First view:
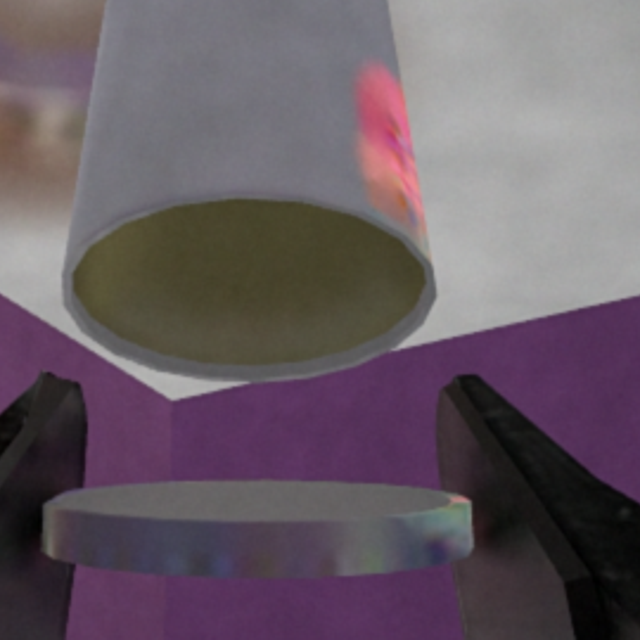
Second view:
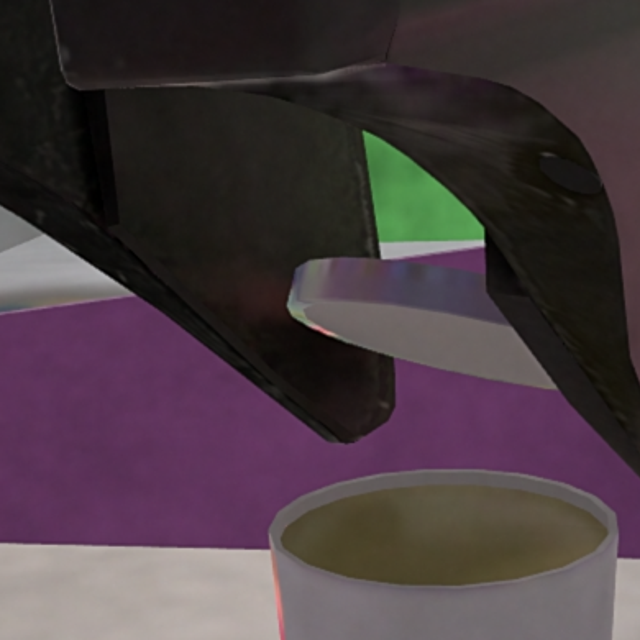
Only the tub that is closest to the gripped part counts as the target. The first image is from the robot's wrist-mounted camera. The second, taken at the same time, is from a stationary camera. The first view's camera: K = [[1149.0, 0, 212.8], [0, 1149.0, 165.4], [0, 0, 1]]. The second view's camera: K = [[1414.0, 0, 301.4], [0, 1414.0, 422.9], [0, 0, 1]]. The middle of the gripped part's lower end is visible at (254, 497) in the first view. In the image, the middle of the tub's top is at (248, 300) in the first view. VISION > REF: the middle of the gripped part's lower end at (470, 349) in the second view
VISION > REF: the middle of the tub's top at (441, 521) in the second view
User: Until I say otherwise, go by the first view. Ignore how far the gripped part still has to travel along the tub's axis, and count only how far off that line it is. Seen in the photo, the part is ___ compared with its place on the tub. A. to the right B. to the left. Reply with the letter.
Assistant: A
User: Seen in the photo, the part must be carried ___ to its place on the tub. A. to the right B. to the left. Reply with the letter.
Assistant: B
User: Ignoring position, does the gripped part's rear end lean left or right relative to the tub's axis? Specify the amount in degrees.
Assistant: 0 deg
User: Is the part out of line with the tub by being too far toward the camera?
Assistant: No
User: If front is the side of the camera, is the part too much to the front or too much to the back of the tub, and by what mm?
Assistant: Too much to the back, 8.5 mm.
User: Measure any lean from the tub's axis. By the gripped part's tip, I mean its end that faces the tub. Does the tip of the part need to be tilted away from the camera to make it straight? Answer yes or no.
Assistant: yes
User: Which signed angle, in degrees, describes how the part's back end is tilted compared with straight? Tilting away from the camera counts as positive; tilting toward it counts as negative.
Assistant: +26°
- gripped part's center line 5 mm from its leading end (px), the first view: (255, 544)
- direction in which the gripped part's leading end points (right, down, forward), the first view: [0.00, -0.98, 0.19]
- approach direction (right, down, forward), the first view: [0.01, -0.81, 0.59]
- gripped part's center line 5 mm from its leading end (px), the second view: (478, 311)
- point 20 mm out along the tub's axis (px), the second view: (437, 368)
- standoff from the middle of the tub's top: 20.6 mm
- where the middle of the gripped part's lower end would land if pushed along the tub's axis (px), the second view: (473, 501)
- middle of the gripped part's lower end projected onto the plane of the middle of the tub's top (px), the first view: (253, 334)
